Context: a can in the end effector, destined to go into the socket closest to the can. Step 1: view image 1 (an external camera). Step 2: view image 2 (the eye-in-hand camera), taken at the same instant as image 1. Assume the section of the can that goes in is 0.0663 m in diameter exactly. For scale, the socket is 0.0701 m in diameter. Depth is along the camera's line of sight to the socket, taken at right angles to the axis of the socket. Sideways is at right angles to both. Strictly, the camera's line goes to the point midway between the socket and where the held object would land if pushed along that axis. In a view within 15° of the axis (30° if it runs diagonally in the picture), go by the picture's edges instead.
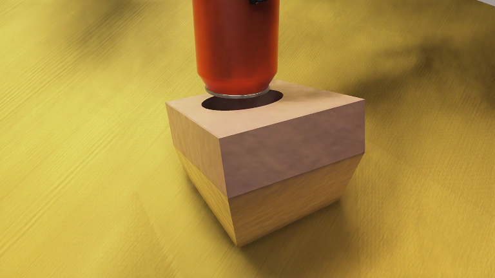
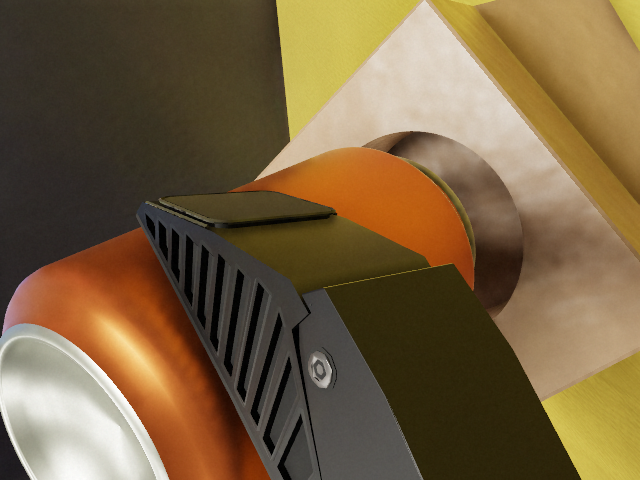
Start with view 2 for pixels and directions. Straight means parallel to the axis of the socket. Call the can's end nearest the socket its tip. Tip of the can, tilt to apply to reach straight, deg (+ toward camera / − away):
-7°
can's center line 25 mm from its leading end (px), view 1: [237, 58]
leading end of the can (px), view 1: [237, 88]
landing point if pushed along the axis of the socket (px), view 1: [238, 99]
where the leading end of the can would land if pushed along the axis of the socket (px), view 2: [406, 233]
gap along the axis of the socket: 9.8 mm
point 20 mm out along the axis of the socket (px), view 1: [239, 75]
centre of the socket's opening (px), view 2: [413, 240]
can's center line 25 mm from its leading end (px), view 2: [350, 269]
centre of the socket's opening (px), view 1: [242, 98]
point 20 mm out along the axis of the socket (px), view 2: [386, 255]
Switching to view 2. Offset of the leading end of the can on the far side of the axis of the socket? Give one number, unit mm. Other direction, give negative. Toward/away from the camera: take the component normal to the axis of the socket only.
0.8
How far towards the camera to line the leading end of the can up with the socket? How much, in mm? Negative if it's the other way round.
0.8
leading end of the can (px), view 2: [393, 239]
